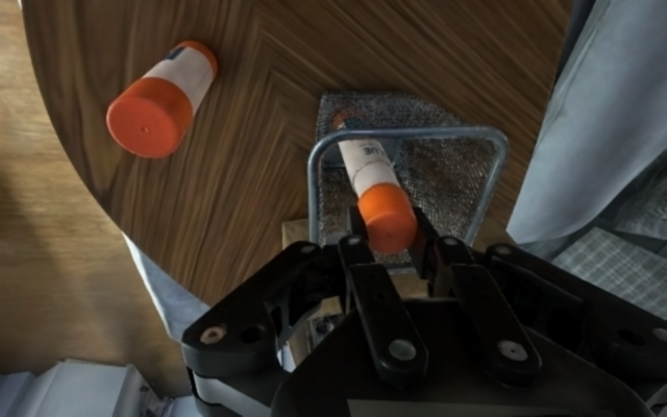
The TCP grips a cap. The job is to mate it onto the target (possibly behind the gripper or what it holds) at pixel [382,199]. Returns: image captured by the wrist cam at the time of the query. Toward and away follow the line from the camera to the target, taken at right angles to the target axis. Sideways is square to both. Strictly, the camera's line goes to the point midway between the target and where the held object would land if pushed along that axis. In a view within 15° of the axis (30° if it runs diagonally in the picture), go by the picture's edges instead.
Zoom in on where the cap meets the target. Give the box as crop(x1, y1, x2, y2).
crop(330, 140, 440, 250)
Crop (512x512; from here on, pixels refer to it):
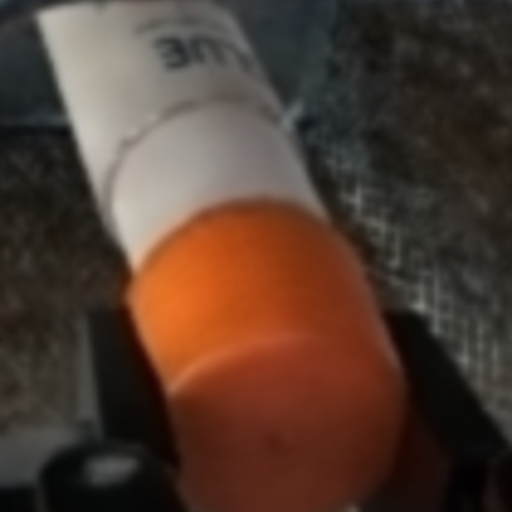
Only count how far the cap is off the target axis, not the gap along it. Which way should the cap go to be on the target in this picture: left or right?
right
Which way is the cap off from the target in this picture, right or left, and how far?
Left, 1.0 mm
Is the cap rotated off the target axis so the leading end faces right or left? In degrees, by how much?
Right, 5°
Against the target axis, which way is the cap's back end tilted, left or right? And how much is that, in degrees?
Left, 5°
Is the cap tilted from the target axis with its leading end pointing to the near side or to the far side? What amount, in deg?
Far side, 6°
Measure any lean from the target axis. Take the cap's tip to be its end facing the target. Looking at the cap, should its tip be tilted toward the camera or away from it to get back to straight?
toward
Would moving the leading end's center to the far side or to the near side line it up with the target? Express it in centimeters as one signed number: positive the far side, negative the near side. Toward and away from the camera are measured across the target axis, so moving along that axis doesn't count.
-0.03
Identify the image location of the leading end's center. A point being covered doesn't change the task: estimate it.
(244, 303)
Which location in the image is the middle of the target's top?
(243, 279)
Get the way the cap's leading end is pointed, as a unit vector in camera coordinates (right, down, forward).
[-0.02, -0.58, 0.81]
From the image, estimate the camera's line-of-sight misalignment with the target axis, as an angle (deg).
41°
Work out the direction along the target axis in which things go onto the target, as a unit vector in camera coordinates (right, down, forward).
[-0.14, -0.62, 0.77]
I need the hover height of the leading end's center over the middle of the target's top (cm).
0.38 cm
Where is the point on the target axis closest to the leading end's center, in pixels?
(252, 298)
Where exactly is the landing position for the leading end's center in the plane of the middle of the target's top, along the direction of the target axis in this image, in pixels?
(236, 284)
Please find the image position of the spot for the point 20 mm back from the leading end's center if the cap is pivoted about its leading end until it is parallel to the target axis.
(295, 419)
